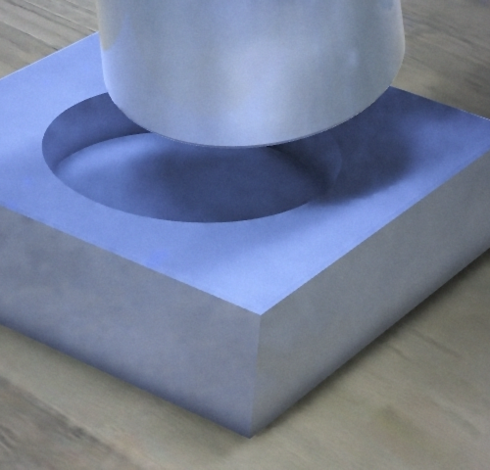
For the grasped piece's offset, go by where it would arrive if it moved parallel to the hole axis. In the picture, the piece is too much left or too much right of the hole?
Too much right
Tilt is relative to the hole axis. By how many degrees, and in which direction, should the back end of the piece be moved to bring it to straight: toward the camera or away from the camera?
11°, away from the camera
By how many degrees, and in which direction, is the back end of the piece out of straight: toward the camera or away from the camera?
11°, toward the camera
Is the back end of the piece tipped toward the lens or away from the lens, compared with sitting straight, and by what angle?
Toward the lens, 11°
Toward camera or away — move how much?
4 mm toward the camera.
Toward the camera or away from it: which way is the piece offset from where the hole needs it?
Away
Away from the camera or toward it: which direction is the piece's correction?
Toward the camera.
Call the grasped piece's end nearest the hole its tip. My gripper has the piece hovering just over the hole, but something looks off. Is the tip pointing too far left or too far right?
Too far right.
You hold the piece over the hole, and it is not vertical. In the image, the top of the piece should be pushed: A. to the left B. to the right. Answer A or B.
B
